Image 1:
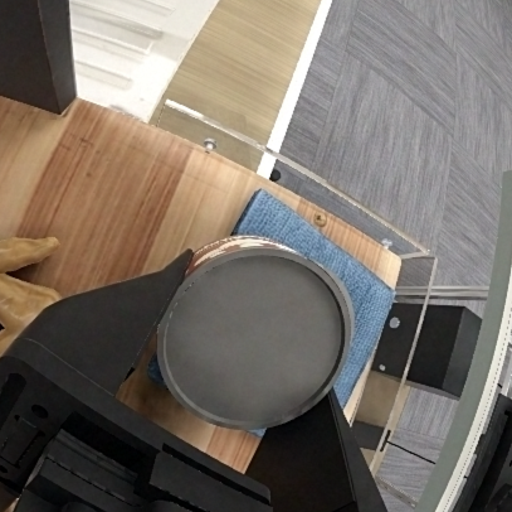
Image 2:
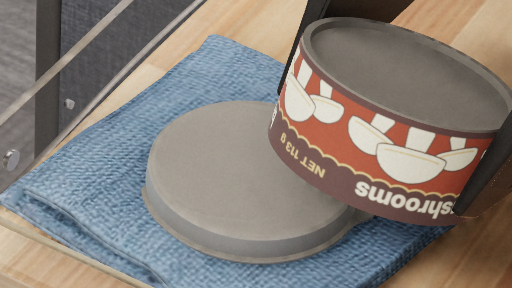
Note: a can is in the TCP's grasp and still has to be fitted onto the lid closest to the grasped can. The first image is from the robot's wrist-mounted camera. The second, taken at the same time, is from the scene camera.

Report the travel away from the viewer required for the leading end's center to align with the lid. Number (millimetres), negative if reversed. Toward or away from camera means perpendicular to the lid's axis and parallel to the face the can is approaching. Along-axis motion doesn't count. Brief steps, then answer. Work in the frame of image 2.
Image 2: leading end at [375, 163], lid at [254, 165]
Image 1: leading end at [243, 317], lid at [303, 326]
Let g be the gap along the axis, d the offset away from image 2's camera, and s the offset to the right in image 2
s ≈ 34.9 mm
In image 2 it looks 4.5 mm out along the axis: 0.75 g + 0.66 d - 0.03 s = 4.5
In image 1 it looks 0.4 mm across the axis (down is positive): 0.98 d + 0.2 s = 0.4
Solving: g = 13.3 mm, d = -6.7 mm
Answer: 6.7
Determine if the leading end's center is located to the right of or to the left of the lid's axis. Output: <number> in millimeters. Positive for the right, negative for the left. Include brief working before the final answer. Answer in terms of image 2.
Leading end at [375, 163], lid at [254, 165]
Gap along the axis ≈ 12.9 mm
Pushed straight on, it lands at [369, 197]
Its miss has a component of 119.0 px to the right
Scale that way ≈ 3.41 px/mm
Offset = 119.0 / 3.41 = 34.9 mm
Answer: 34.9
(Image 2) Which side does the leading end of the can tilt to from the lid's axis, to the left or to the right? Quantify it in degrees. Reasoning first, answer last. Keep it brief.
Leading end at [375, 163]
30 mm back along its center line: [411, 72]
If it were straight, that would be at [389, 82]
The difference has a component of 21.6 px to the right
At about 3.6 px/mm, that's 21.6 / 3.6 = 6.0 mm
Its back end leans asin(6.0 / 30) = 12° that way, so its leading end points to the left
Answer: 12 degrees left
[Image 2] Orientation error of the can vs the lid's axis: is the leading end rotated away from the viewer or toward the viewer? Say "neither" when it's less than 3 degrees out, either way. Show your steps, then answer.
If it were straight, the can would be seen about 50° from end-on
It's seen about 66° from end-on
Its back end leans 66 - 50 = 16° away from the viewer, so its leading end points toward the viewer
Answer: toward
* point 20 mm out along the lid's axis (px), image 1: [327, 330]
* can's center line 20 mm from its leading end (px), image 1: [252, 336]
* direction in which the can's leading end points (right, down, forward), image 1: [-0.06, -0.31, 0.95]
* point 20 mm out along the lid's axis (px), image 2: [260, 113]
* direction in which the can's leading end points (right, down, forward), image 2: [-0.31, 0.86, 0.41]
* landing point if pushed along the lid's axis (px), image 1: [233, 315]
